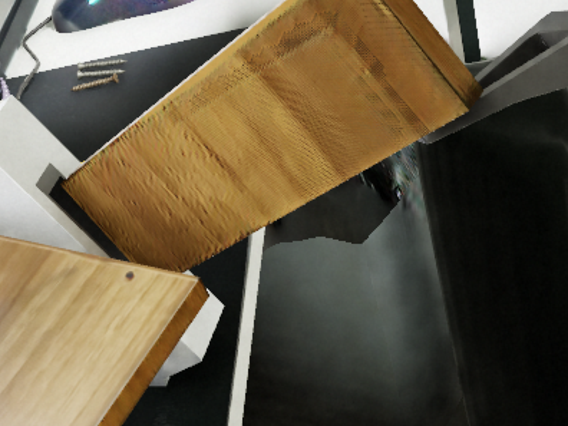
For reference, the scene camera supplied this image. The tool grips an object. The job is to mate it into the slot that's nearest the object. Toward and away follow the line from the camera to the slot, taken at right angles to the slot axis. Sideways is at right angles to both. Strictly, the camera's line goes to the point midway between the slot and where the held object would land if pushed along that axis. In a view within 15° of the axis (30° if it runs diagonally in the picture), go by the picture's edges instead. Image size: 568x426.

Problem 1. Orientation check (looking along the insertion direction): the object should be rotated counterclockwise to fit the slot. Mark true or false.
True
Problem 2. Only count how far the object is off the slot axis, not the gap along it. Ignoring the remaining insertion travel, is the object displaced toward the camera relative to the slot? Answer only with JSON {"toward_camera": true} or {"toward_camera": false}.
{"toward_camera": false}
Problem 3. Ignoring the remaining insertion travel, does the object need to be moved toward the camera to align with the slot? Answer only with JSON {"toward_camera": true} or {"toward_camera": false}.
{"toward_camera": true}
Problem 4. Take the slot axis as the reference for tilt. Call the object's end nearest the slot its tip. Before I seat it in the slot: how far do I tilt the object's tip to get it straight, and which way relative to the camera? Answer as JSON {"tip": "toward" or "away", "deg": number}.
{"tip": "toward", "deg": 14}
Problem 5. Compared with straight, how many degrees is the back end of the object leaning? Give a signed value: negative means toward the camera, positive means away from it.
-14°
